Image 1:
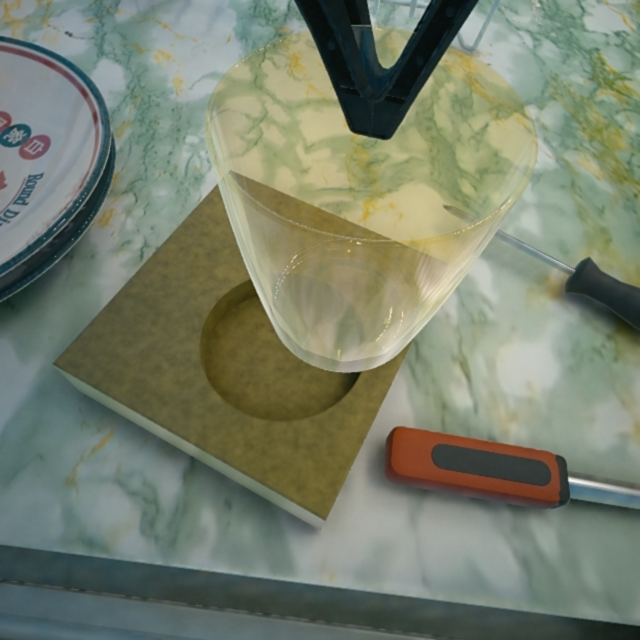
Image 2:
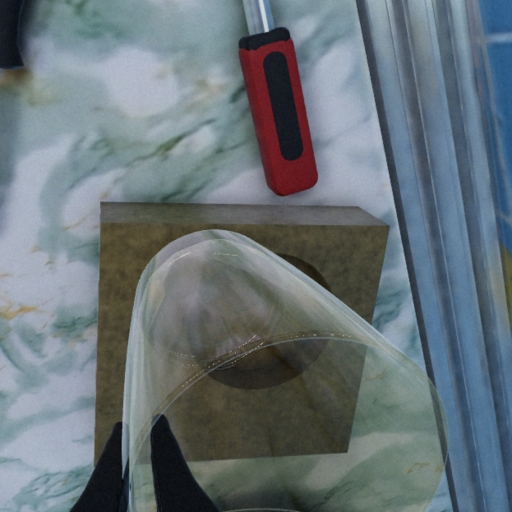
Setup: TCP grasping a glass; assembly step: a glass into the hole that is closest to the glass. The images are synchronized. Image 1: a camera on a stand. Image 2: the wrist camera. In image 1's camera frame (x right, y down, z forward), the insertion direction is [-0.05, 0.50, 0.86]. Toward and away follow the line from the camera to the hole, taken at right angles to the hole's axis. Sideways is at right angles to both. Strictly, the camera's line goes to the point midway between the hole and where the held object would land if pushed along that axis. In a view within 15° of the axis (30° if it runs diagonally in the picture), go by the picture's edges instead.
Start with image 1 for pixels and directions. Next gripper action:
Shift the glass 23.0 mm left and 17.7 mm to the near side. Then slide it straight in.
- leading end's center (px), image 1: [343, 307]
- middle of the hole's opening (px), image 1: [283, 340]
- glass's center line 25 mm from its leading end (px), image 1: [348, 271]
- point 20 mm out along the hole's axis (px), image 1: [283, 314]
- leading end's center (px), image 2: [207, 296]
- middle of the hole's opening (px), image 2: [262, 323]
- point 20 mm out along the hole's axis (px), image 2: [278, 350]
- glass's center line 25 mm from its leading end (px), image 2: [222, 329]
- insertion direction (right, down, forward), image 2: [-0.13, -0.26, 0.96]
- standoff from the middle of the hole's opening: 0.7 mm
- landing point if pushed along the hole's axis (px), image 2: [207, 295]
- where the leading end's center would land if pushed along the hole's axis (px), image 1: [343, 308]
